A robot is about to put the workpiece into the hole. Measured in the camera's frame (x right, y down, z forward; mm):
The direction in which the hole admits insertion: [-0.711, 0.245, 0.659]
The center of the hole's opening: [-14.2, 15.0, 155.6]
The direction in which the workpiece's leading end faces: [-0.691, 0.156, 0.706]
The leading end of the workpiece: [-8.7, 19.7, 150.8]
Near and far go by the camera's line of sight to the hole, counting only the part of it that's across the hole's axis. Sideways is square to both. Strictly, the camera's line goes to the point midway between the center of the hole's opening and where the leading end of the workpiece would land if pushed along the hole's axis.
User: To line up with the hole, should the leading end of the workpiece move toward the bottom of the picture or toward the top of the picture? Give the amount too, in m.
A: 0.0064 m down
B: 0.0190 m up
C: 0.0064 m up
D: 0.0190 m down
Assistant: C

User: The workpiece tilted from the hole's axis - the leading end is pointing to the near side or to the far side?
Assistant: Far side

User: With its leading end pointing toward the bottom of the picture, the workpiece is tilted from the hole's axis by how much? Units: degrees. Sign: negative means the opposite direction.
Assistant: -5
